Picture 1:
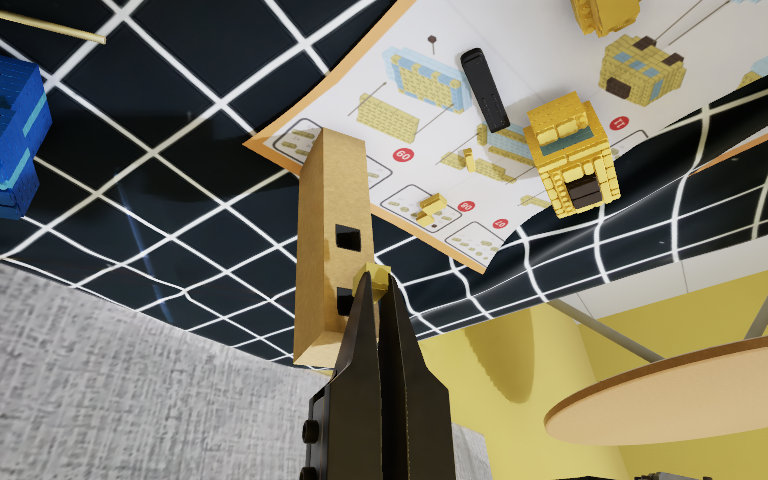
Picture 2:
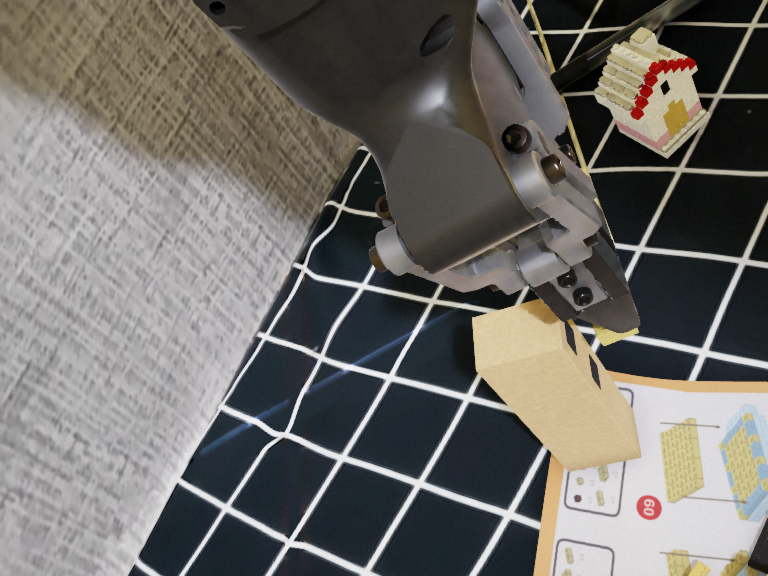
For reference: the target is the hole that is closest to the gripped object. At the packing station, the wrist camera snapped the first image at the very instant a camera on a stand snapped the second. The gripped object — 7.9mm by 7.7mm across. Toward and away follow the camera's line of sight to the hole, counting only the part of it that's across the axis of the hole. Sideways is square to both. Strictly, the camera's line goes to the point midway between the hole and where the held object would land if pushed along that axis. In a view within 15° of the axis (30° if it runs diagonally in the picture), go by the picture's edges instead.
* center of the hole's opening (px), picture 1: (351, 302)
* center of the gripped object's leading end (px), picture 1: (364, 291)
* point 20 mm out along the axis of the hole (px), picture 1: (379, 272)
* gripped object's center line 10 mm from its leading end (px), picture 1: (376, 278)
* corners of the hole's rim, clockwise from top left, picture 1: (337, 287), (363, 292), (364, 317), (338, 313)
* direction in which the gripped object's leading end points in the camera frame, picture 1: [-0.40, 0.47, 0.79]
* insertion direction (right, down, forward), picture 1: [-0.47, 0.54, 0.70]
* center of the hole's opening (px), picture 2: (570, 336)
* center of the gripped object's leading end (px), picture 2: (596, 330)
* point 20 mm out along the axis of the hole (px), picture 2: (632, 319)
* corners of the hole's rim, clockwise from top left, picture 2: (563, 317), (573, 330), (576, 355), (567, 341)
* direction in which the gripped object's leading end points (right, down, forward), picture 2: [-0.83, 0.39, 0.40]
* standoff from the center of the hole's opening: 8.5 mm
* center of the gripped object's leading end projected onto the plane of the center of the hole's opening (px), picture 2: (570, 337)
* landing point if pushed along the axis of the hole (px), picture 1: (352, 303)
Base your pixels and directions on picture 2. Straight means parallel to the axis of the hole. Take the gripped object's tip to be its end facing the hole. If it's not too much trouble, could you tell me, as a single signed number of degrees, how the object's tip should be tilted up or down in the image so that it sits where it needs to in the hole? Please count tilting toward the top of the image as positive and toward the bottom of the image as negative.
+7.0°
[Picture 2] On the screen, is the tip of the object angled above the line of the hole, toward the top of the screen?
No
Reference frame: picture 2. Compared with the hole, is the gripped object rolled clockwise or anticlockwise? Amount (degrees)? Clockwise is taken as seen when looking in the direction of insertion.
2.0 deg clockwise
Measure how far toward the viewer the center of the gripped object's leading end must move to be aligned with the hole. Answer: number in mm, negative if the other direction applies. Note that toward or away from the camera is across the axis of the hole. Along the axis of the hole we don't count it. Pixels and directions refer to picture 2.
-0.4
